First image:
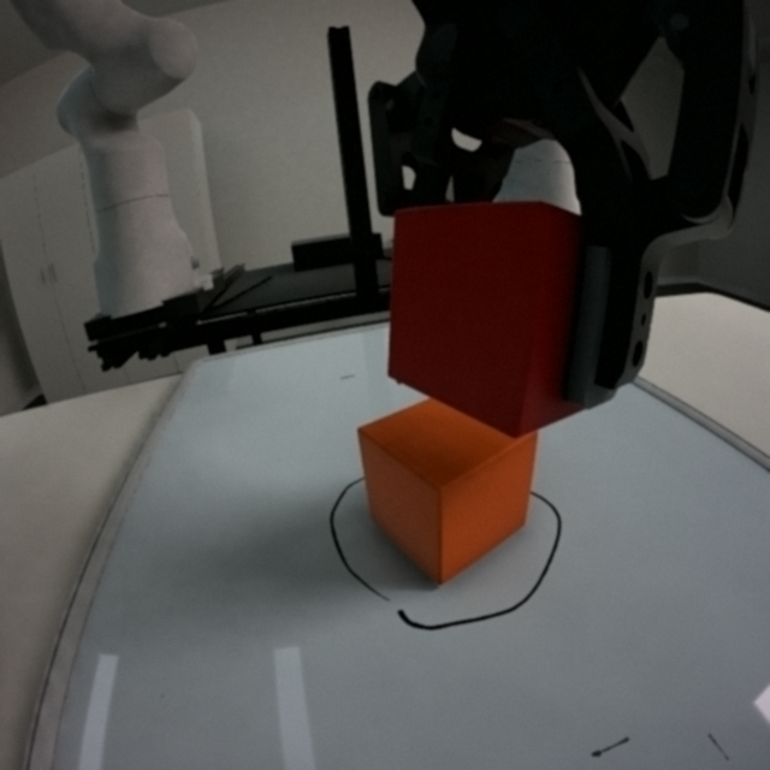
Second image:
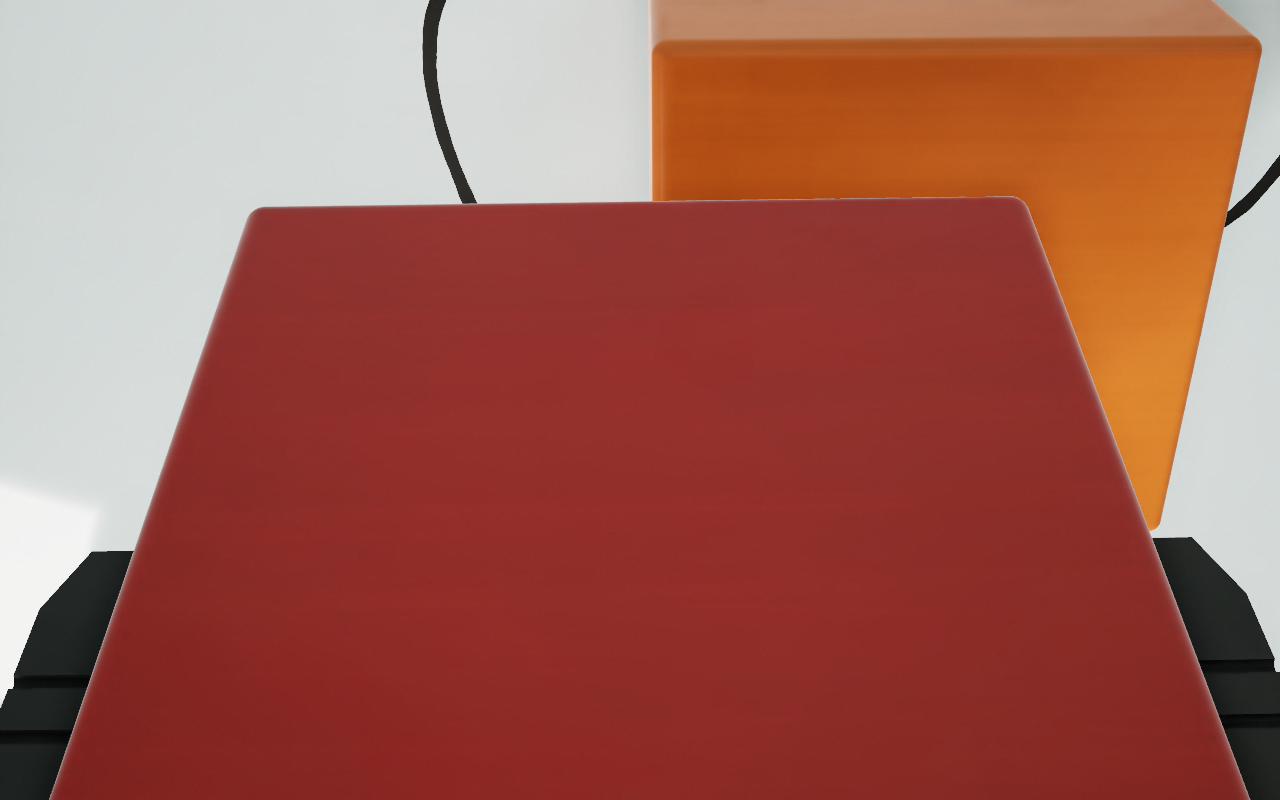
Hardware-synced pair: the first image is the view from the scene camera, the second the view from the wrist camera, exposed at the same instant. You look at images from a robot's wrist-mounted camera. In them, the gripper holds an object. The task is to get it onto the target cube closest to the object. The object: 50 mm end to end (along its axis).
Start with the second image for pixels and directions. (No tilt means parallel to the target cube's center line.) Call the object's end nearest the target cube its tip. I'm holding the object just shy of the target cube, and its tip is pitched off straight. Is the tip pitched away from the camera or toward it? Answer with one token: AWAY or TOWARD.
TOWARD
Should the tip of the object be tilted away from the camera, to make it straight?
Yes
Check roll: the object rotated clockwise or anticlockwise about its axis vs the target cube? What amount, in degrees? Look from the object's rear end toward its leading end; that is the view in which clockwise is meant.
0 deg
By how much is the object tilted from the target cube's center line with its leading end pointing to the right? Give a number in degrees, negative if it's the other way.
1
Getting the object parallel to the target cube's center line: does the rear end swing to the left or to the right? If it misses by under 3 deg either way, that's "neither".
neither
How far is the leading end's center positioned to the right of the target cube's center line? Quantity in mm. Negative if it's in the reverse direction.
-25.5
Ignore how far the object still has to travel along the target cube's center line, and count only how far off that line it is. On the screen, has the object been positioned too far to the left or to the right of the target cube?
It has been positioned too far to the left.
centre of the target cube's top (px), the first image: [446, 428]
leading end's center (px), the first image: [501, 389]
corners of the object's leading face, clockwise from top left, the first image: [385, 377], [493, 359], [610, 400], [514, 442]
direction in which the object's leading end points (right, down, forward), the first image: [-0.04, 0.95, 0.32]
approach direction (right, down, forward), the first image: [0.10, 0.90, 0.42]
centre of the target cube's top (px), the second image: [931, 316]
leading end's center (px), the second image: [640, 474]
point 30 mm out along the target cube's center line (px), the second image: [1001, 509]
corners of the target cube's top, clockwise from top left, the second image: [651, 46], [1269, 42], [1163, 539], [653, 542]
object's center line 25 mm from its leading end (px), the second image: [645, 753]
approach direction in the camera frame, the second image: [0.00, -0.51, 0.86]
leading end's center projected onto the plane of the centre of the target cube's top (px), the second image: [641, 319]
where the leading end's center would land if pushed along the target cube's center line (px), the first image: [498, 457]
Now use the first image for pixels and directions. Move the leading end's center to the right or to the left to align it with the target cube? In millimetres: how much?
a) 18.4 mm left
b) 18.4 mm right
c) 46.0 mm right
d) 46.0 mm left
a
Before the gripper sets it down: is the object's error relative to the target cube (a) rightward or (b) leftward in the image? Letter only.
a
